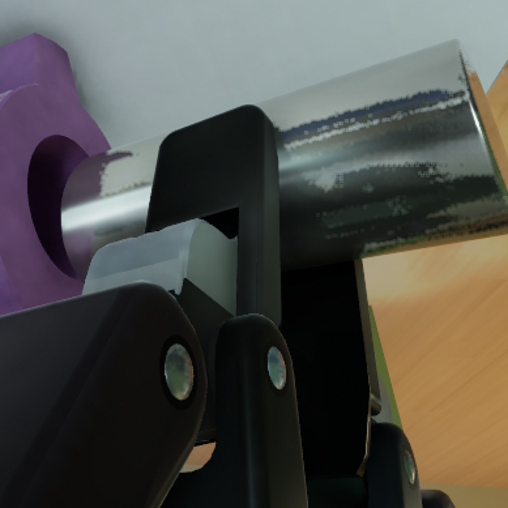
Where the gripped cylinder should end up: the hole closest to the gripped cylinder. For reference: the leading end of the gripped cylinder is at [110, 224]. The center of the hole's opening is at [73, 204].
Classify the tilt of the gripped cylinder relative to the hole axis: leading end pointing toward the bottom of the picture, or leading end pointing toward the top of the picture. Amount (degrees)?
2° up

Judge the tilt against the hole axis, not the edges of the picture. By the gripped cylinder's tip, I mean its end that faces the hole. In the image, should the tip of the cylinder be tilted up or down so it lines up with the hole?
down

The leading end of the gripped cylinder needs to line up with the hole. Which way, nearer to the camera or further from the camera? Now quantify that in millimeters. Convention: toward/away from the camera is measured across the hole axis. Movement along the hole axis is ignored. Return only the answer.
1.0 mm further

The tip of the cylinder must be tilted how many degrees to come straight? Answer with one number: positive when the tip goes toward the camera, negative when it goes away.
+12°

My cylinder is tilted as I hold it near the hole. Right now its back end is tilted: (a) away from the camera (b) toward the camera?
b

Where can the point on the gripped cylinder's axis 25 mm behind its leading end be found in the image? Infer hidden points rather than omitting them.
[202, 201]

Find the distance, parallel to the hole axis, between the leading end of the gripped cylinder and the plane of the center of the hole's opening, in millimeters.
8.4 mm

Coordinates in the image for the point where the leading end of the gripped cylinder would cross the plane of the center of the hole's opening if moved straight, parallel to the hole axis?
[78, 233]

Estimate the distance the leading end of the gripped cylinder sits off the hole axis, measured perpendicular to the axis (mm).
6.8
